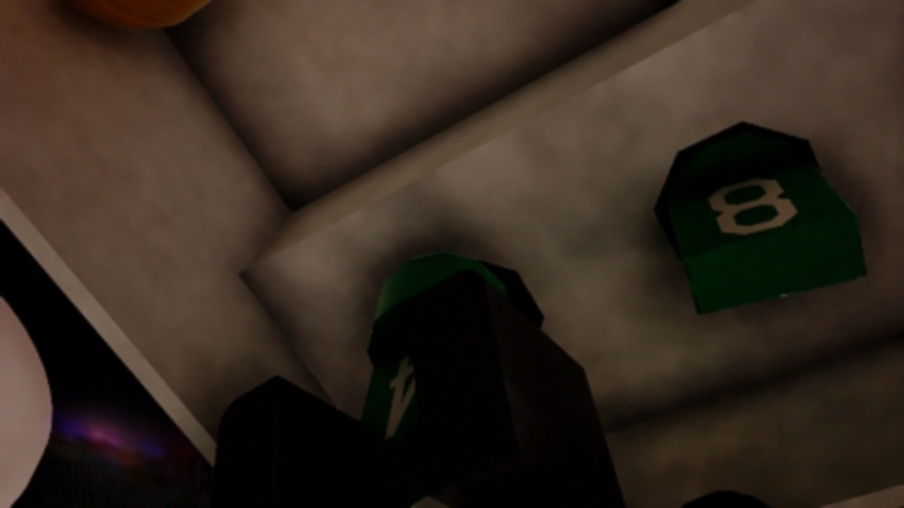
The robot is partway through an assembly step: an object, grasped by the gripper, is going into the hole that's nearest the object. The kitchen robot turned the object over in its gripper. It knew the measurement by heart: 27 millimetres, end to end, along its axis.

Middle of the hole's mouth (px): x=470, y=319
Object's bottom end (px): x=446, y=301
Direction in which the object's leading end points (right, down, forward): [0.06, -0.50, 0.87]
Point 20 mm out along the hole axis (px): x=445, y=416
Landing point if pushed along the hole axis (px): x=450, y=288
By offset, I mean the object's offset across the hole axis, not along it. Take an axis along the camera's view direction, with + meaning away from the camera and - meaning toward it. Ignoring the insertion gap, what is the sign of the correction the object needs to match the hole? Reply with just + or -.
+
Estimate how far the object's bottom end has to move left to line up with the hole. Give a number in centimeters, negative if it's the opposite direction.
-0.37
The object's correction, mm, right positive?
3.7 mm
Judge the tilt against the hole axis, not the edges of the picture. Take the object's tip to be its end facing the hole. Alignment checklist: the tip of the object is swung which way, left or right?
left
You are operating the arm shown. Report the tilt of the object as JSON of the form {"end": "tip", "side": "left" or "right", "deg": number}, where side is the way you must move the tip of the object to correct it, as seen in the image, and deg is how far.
{"end": "tip", "side": "right", "deg": 6}
